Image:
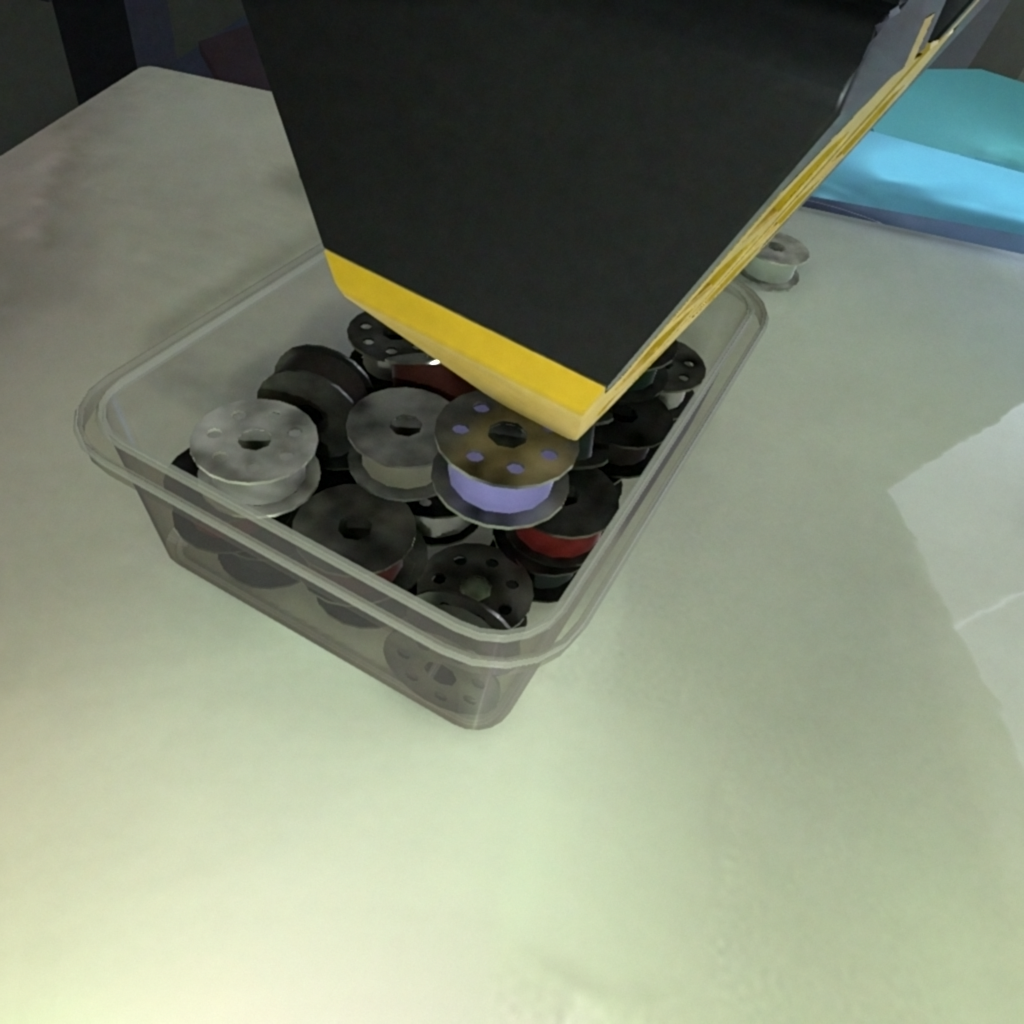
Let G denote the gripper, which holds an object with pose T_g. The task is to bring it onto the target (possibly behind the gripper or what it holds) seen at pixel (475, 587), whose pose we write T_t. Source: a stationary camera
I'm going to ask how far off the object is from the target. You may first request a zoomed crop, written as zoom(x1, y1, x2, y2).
zoom(290, 380, 680, 770)
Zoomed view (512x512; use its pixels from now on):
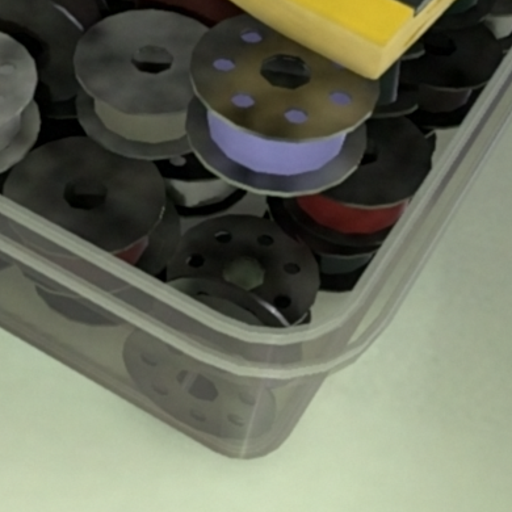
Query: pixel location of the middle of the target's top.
[243, 272]
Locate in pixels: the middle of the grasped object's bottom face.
[276, 128]
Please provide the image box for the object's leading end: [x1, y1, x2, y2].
[185, 68, 365, 196]
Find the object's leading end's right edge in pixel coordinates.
[366, 142]
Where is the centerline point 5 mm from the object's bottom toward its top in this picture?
[281, 96]
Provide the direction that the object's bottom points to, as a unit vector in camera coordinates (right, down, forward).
[-0.13, 0.68, 0.72]
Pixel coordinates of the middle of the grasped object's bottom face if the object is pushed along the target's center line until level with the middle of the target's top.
[252, 280]
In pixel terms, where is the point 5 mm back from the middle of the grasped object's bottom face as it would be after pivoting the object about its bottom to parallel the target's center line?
[281, 97]
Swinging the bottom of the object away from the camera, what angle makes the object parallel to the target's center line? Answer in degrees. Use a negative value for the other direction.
1
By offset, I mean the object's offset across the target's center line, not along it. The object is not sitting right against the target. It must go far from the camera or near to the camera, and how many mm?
Far from the camera, by 1.0 mm.
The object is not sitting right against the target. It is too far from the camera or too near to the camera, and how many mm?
Too near to the camera, by 1.0 mm.
